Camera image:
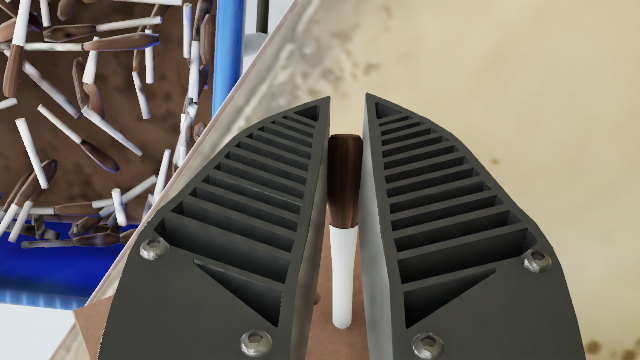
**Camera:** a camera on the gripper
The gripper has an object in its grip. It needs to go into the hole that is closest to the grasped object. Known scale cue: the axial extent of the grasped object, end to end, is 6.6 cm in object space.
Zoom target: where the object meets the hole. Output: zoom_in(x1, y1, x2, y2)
zoom_in(240, 150, 450, 360)
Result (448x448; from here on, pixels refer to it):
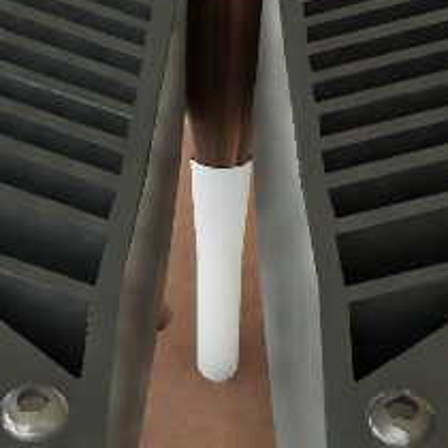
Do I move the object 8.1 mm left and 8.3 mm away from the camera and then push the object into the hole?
No. Swing the object's rear end 7° away from the camera, pivoting on its leading end. Then make that move, and push it straight in.
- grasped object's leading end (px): (217, 364)
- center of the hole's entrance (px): (146, 315)
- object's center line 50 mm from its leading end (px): (221, 90)
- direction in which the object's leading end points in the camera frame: [0.02, 0.64, 0.77]
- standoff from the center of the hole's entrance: 1.0 mm
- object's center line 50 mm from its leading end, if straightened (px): (212, 42)
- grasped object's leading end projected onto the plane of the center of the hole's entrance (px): (217, 369)
